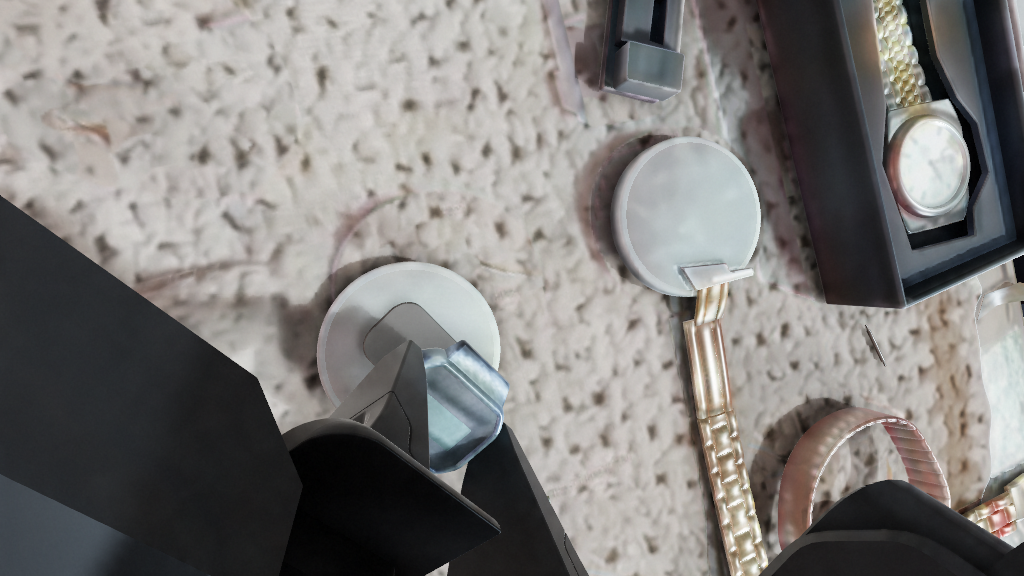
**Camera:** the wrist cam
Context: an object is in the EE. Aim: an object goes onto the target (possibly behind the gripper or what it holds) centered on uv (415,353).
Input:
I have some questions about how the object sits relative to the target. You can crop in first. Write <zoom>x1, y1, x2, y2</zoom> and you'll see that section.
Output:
<zoom>310, 250, 590, 530</zoom>
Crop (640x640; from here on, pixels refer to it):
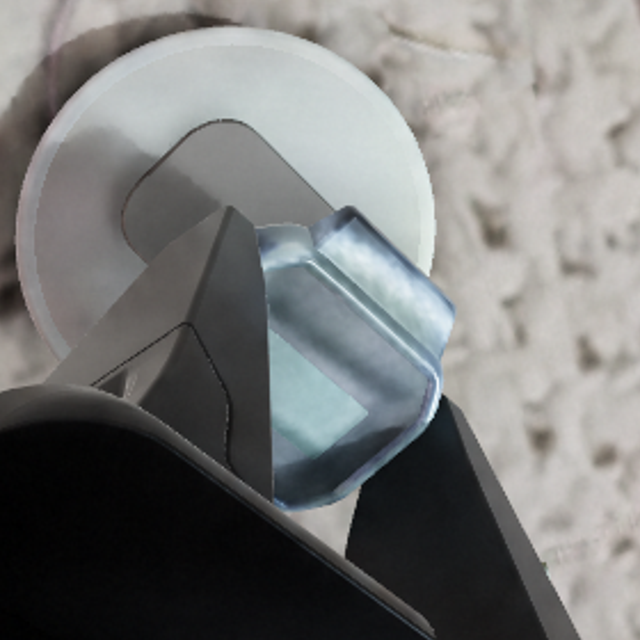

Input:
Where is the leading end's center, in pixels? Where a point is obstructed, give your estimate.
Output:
(283, 354)

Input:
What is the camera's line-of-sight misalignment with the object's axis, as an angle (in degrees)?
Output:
36°

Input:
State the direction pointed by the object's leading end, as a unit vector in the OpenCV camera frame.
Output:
[-0.28, -0.39, 0.88]

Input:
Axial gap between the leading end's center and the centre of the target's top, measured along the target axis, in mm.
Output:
Unclear when looking along the axis: roughly 17 to 35 mm. A side view would help.

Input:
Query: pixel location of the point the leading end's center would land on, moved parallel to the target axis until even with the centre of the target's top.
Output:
(265, 319)

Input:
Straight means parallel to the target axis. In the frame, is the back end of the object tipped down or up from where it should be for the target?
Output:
down

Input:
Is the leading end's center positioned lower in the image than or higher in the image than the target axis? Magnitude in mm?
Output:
lower, 11.5 mm

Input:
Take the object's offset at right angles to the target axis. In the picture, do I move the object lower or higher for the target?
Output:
Move it higher in the picture.

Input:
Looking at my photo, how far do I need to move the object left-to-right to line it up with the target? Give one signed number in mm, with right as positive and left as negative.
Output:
-3.1 mm

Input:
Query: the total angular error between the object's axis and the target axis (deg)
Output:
22°
